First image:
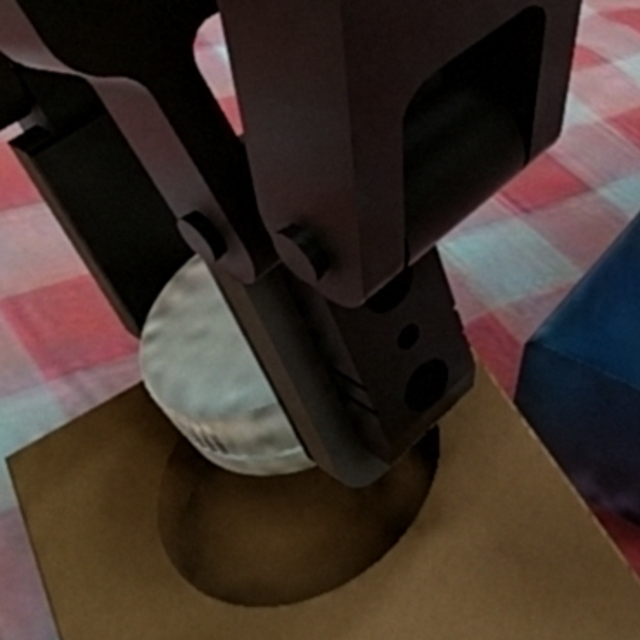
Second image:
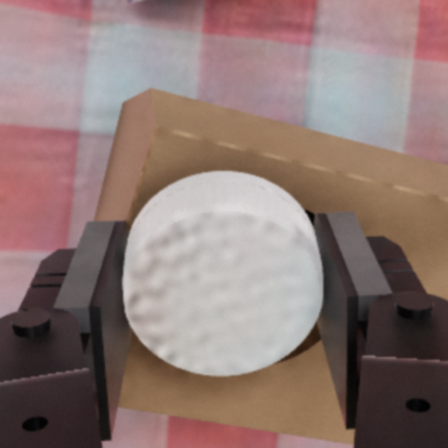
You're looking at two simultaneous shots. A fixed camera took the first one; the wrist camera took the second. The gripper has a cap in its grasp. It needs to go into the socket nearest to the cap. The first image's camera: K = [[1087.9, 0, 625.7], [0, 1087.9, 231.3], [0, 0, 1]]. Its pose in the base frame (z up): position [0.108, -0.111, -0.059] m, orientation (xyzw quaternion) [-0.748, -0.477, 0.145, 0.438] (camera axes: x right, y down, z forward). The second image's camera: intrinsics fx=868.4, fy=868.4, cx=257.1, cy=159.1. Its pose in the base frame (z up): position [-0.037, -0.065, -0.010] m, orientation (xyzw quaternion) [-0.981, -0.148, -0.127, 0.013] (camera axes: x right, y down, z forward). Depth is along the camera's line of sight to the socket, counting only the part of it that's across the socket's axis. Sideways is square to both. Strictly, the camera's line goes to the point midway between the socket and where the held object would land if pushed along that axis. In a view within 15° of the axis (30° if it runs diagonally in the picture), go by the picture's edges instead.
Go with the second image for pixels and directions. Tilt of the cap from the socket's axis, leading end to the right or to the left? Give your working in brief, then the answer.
Leading end at [222, 257]
10 mm back along its center line: [223, 286]
If it were straight, that would be at [229, 285]
The difference has a component of 5.4 px to the left
At about 5.7 px/mm, that's 5.4 / 5.7 = 0.9 mm
Its rear end leans asin(0.9 / 10) = 5° that way, so its leading end points to the right
So: Right
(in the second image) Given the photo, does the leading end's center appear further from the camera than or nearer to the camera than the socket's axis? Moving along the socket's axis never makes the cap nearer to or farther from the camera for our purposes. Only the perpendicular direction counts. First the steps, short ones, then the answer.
The second image: leading end at [222, 257], socket at [256, 288]
The first image: leading end at [308, 361], socket at [298, 465]
Let g be the gap along the axis, d the offset away from the second image's camera, and s the offset to the right in the second image
s ≈ -4.9 mm
In the second image it looks -7.2 mm out along the axis: 0.55 g + 0.83 d + 0.02 s = -7.2
In the first image it looks 10.7 mm out along the axis: 0.6 g - 0.32 d - 0.73 s = 10.7
Solving: g = 5.4 mm, d = -12.1 mm
So: Nearer
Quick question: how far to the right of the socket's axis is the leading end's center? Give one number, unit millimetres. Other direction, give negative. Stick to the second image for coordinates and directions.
-4.9
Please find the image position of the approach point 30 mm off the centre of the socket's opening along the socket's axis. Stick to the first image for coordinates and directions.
[203, 338]
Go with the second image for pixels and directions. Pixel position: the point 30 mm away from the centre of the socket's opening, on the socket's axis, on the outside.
[284, 384]
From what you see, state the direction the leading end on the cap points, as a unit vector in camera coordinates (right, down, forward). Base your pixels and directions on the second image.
[-0.06, -0.41, 0.91]
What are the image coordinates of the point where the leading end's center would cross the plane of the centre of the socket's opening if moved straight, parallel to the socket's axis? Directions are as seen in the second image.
[219, 243]
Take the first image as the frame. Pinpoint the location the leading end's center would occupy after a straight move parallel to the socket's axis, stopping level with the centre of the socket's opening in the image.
[322, 382]
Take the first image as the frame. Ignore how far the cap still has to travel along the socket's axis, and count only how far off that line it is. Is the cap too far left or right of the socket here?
right
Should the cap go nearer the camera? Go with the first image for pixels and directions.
Yes
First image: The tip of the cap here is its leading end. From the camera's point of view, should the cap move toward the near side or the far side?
Toward the near side.
